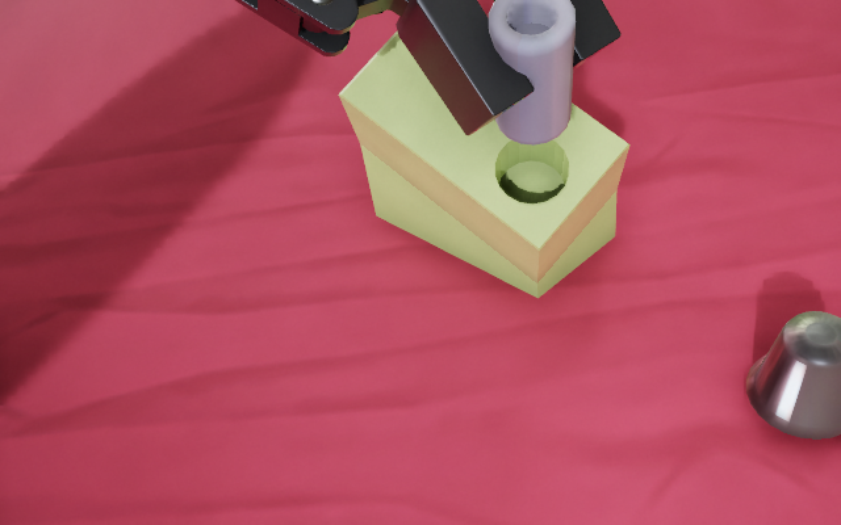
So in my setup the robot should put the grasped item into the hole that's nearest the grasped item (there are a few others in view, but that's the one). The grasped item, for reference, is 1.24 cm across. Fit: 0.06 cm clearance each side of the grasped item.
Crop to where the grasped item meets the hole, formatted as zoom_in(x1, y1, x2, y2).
zoom_in(340, 0, 670, 330)
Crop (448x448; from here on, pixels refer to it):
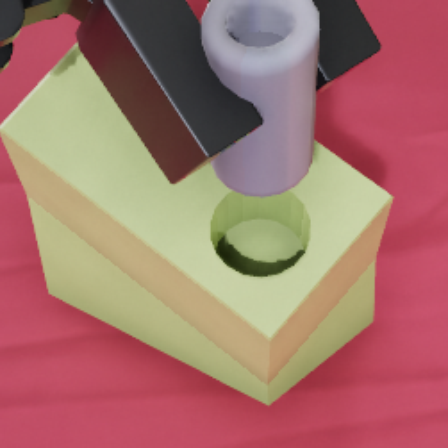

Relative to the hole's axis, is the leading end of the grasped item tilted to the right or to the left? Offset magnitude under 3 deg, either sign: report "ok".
ok

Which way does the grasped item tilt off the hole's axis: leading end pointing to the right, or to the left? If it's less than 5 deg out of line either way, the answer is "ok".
ok

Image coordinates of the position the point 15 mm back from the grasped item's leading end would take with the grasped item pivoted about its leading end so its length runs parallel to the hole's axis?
(262, 101)

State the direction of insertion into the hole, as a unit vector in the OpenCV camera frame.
[0.11, 0.26, 0.96]

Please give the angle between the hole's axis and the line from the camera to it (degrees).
21 deg

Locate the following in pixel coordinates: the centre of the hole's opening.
(260, 229)

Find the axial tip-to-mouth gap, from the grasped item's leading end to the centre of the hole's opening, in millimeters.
16.5 mm

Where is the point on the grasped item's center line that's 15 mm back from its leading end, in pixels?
(260, 79)

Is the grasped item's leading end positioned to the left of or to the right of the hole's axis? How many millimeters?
left, 0.1 mm

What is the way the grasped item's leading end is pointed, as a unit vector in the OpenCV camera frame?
[0.12, 0.43, 0.89]

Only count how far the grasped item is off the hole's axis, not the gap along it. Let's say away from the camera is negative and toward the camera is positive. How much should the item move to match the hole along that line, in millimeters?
+3.0 mm

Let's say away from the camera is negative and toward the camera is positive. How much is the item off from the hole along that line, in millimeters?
-3.0 mm

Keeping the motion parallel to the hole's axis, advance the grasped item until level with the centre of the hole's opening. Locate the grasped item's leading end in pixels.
(260, 208)

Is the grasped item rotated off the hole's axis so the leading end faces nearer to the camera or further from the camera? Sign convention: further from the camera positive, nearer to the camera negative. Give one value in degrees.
-11

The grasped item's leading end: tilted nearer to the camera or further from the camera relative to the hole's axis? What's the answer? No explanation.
nearer
